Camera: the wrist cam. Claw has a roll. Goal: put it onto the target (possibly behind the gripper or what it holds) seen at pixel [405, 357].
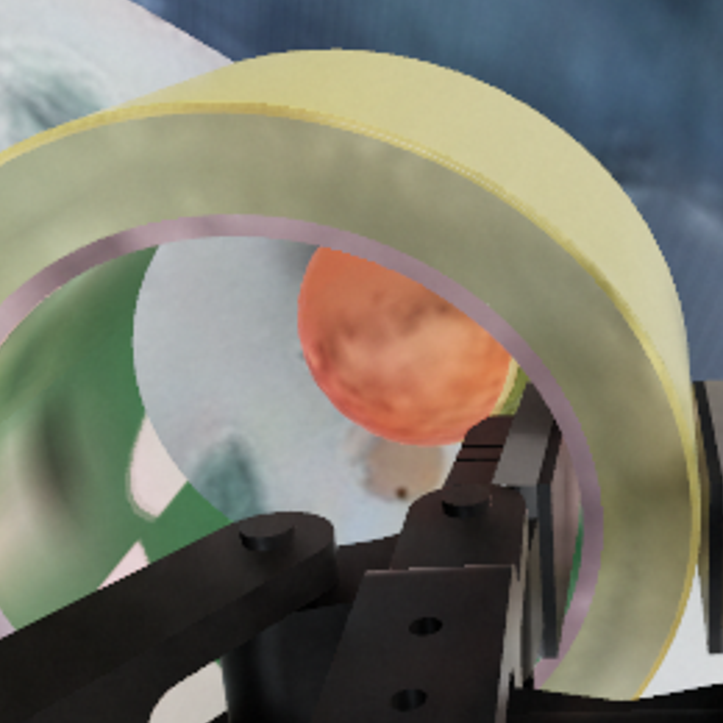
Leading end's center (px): [370, 376]
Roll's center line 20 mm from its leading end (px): [338, 430]
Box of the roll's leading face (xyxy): [35, 49, 688, 640]
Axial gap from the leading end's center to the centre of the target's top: 9.5 mm
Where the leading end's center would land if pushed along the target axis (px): [384, 357]
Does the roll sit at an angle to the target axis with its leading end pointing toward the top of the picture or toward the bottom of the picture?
Up
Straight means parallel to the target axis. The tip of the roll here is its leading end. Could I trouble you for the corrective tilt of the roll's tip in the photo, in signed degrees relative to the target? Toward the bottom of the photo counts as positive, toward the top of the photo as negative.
+4.0°
